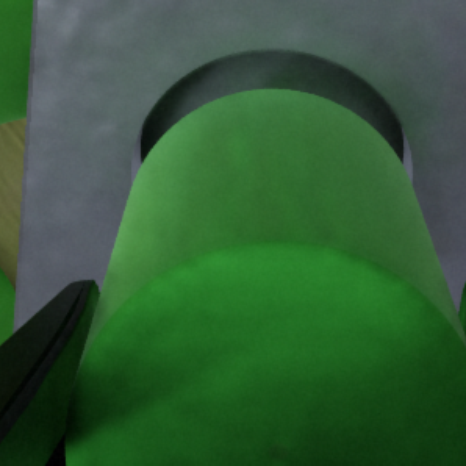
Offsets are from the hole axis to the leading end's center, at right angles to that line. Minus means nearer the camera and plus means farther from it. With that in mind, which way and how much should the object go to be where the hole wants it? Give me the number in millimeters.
-1 mm
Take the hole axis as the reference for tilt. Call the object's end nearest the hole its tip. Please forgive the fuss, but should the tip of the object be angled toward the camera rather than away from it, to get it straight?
Yes
